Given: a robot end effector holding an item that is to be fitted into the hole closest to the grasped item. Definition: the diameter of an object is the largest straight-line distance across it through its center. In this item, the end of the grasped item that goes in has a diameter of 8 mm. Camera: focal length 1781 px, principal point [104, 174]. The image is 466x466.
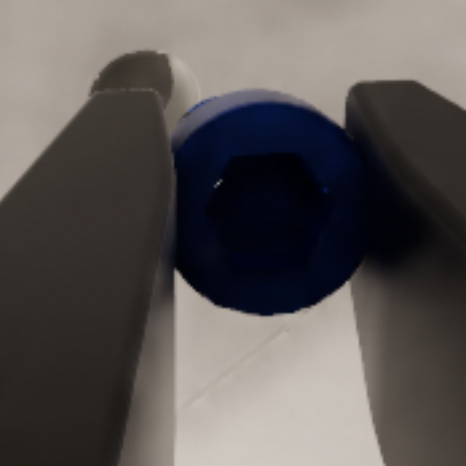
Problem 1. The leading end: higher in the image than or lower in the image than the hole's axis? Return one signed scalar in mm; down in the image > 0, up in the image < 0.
+0.3
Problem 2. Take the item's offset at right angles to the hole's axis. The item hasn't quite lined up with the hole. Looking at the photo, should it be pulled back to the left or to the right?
It should be pulled back to the left.
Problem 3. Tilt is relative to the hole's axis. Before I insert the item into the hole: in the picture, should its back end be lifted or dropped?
Dropped
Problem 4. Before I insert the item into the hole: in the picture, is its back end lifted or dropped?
Lifted
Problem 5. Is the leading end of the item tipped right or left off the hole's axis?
right
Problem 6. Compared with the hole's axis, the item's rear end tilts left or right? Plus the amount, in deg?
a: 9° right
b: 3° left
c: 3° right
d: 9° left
d
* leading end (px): [224, 149]
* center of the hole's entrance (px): [144, 106]
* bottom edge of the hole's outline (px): [143, 160]
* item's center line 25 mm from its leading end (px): [262, 202]
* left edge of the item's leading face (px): [169, 151]
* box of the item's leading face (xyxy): [169, 95, 279, 204]
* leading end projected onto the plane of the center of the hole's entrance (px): [180, 108]
